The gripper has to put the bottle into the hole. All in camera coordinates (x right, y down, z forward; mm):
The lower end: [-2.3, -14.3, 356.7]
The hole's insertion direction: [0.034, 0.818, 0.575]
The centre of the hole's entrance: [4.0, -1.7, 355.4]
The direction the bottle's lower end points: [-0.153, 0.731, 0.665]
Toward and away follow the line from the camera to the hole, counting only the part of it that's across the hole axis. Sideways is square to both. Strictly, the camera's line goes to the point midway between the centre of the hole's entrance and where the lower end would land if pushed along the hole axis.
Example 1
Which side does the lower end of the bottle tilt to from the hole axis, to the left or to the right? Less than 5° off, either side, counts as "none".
Left
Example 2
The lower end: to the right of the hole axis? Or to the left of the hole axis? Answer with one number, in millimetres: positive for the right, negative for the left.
-5.9
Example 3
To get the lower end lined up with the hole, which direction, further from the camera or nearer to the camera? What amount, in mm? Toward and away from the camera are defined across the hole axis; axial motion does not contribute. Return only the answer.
Nearer, 8.4 mm
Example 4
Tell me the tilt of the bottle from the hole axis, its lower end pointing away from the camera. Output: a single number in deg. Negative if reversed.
7
